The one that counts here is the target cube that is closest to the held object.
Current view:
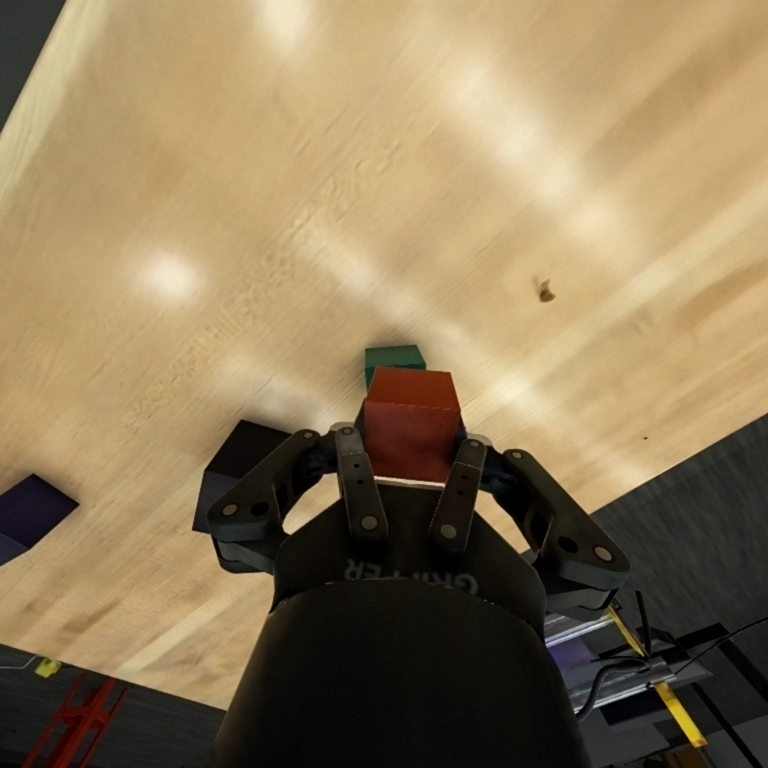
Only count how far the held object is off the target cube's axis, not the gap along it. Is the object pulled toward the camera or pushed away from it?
pushed

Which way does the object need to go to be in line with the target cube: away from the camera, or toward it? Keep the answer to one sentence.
It needs to go toward the camera.

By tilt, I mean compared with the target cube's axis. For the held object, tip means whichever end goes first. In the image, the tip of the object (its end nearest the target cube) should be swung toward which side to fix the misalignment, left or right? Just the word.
left

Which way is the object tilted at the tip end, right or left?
Right

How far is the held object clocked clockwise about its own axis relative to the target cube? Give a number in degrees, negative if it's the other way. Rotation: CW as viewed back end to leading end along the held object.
6

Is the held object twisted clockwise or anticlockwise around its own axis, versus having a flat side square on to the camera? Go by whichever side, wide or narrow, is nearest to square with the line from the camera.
clockwise

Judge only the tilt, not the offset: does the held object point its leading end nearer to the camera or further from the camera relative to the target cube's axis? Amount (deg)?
2° further

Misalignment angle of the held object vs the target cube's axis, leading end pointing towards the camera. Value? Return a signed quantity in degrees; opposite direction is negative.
-2

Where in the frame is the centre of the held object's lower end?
(410, 401)

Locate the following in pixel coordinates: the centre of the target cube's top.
(396, 393)

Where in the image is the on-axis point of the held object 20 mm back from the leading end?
(409, 416)

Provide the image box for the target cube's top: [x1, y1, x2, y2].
[364, 362, 426, 421]

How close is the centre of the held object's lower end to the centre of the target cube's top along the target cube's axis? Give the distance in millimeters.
13.1 mm

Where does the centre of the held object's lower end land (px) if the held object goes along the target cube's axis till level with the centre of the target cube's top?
(407, 393)
